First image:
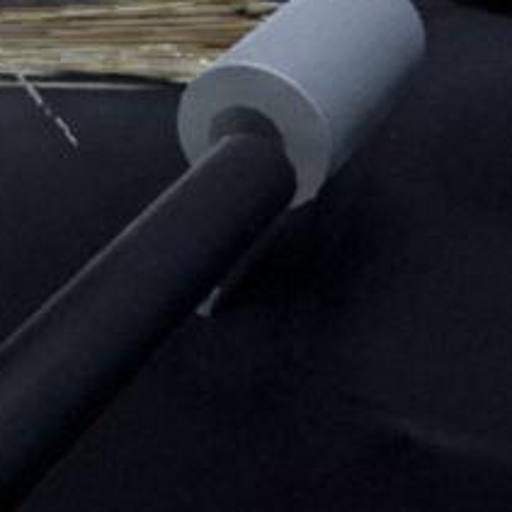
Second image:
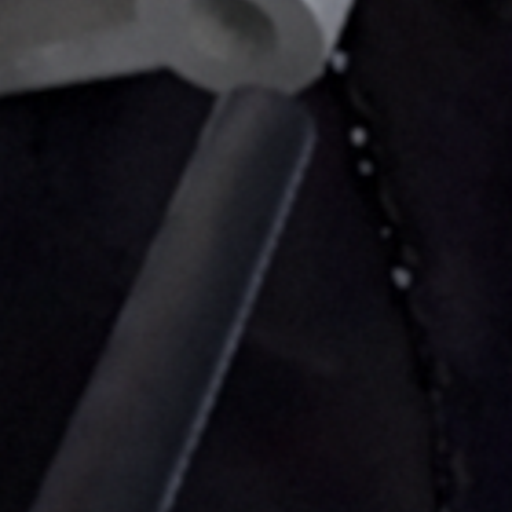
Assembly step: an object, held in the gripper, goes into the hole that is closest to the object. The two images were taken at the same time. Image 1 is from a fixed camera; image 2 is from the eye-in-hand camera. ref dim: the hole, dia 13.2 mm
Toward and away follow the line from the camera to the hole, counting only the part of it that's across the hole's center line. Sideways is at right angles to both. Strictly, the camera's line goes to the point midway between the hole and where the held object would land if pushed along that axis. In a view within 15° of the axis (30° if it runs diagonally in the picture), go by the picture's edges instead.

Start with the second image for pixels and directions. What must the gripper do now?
Move the object 8.9 mm to the left. Then push it straight in.
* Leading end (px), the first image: (251, 175)
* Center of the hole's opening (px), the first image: (245, 144)
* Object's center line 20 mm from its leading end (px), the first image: (157, 270)
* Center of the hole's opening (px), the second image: (229, 28)
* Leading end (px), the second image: (266, 119)
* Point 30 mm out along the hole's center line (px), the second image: (145, 202)
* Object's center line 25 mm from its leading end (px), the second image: (200, 276)
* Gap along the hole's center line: 11.5 mm
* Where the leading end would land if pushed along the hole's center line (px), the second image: (293, 55)
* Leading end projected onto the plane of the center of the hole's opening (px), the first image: (296, 129)
